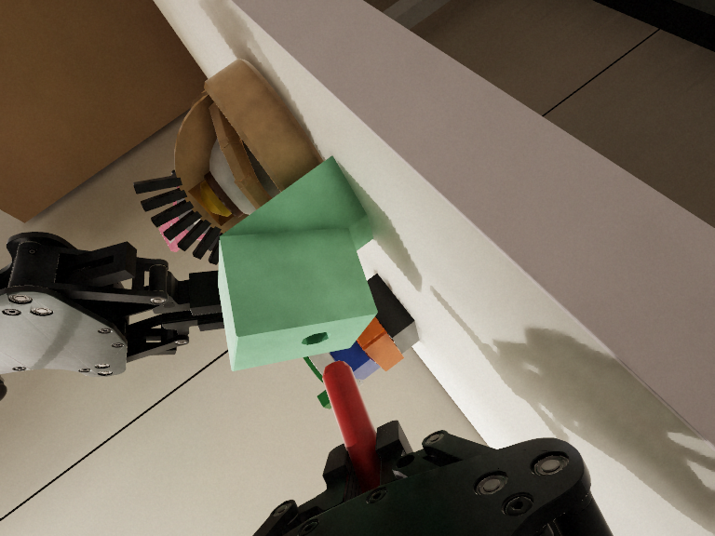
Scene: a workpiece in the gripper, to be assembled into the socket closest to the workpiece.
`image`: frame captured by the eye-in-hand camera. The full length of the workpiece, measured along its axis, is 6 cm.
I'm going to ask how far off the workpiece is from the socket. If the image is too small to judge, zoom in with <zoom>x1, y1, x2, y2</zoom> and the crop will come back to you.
<zoom>220, 290, 410, 480</zoom>
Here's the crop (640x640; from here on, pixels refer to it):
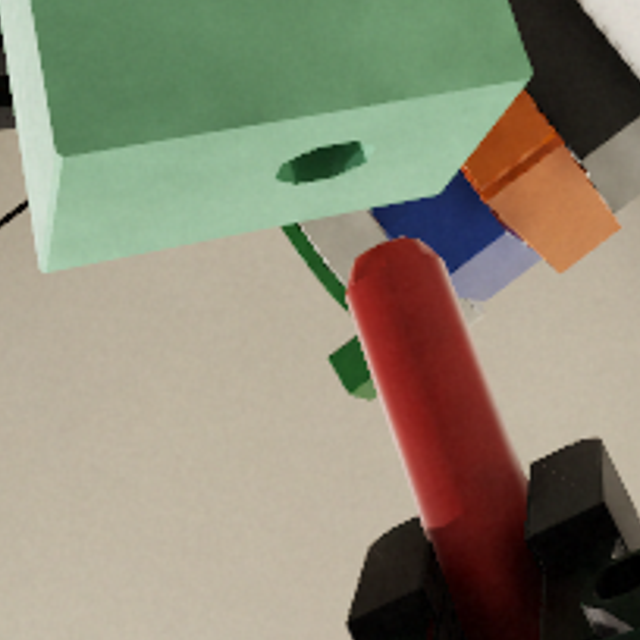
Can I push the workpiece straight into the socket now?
Not yet. Swing the workpiece's tail end 4 degrees left and 4 degrees away from the camera, pivoting on its leading end. Shift the workpiece 0.0036 m left and 0.0027 m away from the camera. Then guide it straight in.
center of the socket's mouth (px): (325, 163)
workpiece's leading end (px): (384, 252)
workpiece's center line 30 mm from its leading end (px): (489, 543)
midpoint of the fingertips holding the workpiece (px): (524, 566)
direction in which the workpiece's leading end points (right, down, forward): [-0.36, -0.80, 0.48]
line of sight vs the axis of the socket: 72 degrees
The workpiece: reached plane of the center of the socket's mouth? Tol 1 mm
no
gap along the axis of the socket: 0.0121 m
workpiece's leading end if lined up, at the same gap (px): (353, 268)
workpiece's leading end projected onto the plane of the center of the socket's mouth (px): (355, 146)
